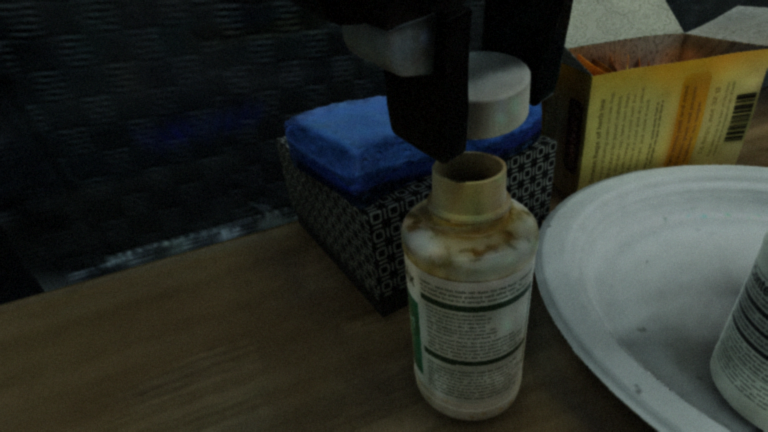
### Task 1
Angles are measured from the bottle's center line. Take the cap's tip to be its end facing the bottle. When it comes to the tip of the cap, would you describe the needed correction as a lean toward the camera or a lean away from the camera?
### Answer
Toward
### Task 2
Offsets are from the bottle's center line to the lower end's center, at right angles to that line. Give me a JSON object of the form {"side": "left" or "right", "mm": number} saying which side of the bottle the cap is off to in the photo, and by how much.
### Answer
{"side": "right", "mm": 2}
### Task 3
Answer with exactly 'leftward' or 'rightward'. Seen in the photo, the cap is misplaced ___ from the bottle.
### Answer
rightward
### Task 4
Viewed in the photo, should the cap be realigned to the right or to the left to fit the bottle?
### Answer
Left
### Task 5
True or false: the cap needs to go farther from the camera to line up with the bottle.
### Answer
False
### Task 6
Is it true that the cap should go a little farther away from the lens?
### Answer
No
